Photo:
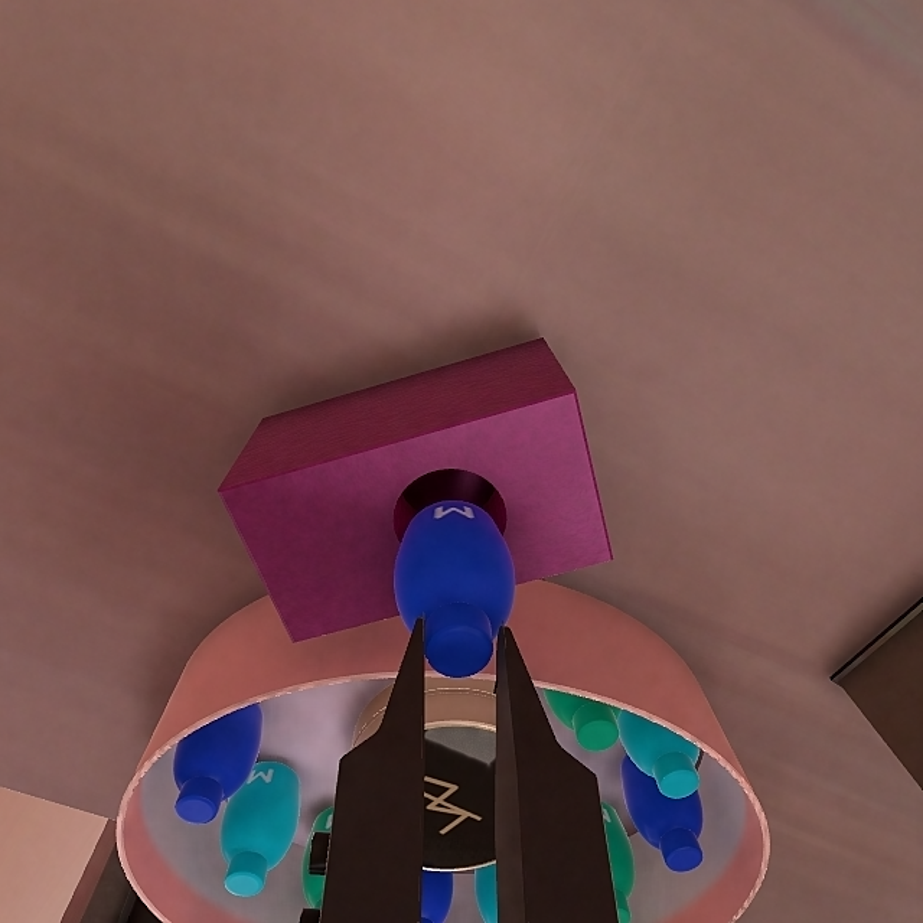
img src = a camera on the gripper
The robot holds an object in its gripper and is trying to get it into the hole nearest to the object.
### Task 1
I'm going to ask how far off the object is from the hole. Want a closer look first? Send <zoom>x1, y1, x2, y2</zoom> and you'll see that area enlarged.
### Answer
<zoom>270, 450, 610, 790</zoom>
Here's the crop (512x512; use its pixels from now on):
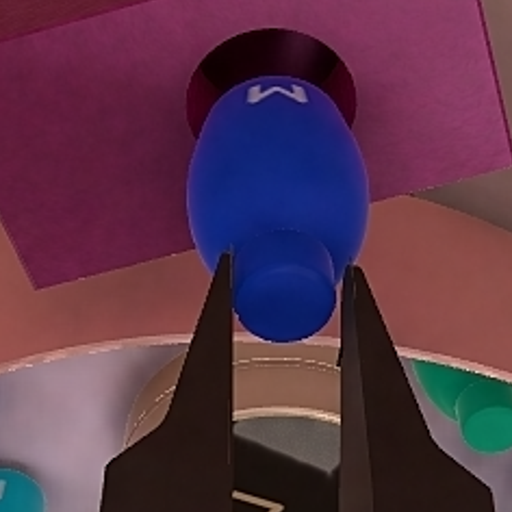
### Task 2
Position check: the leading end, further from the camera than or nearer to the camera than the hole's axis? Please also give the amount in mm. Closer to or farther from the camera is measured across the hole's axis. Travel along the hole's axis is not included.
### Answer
further, 5 mm
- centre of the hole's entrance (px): (271, 105)
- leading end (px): (274, 134)
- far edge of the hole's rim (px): (275, 177)
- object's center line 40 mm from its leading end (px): (284, 300)
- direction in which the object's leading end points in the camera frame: [-0.05, -0.42, 0.90]
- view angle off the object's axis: 32°
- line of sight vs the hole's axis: 30°
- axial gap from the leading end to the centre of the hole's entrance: 1 mm
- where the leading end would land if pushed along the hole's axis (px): (273, 131)
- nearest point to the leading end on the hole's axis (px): (271, 109)
